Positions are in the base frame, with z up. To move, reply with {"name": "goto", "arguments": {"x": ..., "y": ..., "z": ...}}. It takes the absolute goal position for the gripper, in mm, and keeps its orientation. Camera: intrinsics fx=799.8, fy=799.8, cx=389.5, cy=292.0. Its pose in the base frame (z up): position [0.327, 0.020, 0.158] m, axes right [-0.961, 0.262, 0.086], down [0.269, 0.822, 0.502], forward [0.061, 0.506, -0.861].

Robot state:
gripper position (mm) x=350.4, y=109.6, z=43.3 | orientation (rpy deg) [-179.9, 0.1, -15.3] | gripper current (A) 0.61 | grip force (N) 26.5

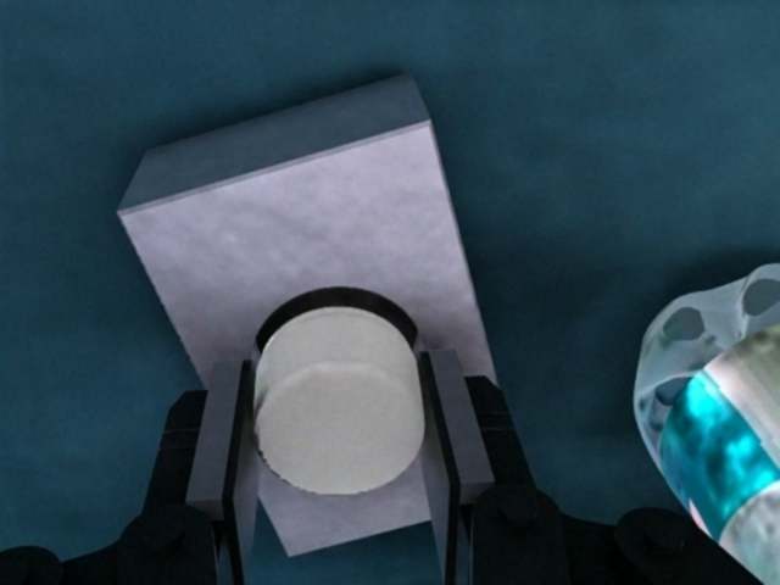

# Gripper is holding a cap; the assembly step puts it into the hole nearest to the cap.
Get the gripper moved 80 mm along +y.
{"name": "goto", "arguments": {"x": 350.4, "y": 189.6, "z": 43.3}}
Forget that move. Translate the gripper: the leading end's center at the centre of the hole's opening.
{"name": "goto", "arguments": {"x": 349.5, "y": 107.7, "z": 42.7}}
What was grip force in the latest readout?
26.5 N
